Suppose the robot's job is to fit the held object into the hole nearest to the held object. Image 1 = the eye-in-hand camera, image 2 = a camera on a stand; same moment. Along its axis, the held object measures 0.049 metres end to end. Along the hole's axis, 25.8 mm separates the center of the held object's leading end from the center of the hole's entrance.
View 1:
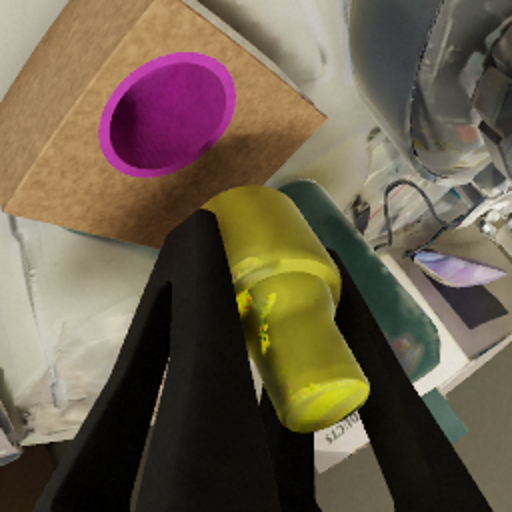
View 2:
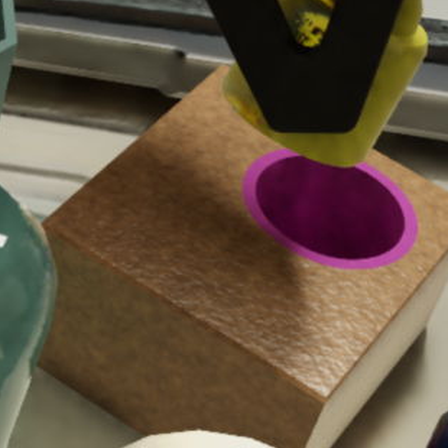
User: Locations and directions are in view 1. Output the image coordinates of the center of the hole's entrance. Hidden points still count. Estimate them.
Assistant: x=169, y=119

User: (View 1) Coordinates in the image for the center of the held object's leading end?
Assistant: x=241, y=238

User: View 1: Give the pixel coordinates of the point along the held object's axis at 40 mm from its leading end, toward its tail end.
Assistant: x=307, y=370

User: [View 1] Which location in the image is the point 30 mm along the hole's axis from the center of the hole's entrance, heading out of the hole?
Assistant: x=229, y=209

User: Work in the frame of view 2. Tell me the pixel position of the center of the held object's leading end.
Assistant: x=290, y=124

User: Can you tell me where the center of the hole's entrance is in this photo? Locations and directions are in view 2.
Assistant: x=330, y=205

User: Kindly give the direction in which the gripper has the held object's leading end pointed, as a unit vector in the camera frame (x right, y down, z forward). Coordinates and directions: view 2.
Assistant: [-0.43, 0.82, 0.38]

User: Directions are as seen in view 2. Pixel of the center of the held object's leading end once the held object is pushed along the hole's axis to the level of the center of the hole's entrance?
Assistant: x=252, y=226

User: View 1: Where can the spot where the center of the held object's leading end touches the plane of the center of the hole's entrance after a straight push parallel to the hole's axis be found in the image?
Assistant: x=193, y=165

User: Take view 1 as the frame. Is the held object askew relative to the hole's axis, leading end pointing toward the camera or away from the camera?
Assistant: Away

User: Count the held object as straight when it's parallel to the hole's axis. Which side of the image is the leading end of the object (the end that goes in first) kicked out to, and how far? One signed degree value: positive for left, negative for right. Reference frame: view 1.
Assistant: -4°

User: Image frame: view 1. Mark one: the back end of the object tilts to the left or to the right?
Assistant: left

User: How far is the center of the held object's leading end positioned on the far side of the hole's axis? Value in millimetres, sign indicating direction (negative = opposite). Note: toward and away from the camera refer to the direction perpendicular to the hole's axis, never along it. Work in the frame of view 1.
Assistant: 18.7

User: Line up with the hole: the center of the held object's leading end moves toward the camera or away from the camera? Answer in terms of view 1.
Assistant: Toward

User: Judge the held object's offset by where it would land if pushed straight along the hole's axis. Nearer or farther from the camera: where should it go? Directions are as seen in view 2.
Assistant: farther
